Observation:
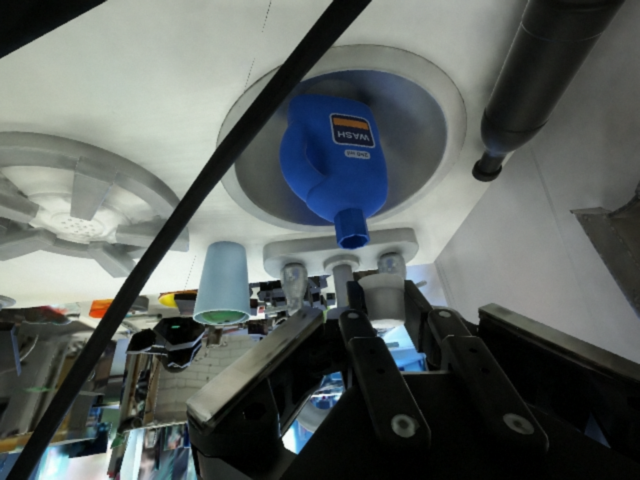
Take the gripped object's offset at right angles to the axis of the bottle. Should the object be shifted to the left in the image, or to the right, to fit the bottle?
It should be shifted to the left.
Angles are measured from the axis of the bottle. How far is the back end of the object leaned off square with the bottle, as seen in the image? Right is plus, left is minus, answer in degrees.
-6°
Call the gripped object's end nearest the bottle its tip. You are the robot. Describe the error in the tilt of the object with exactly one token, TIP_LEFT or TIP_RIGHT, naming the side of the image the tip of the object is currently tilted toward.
TIP_RIGHT
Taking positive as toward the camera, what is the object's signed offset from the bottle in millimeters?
+3.0 mm
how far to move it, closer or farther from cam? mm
farther, 3.0 mm
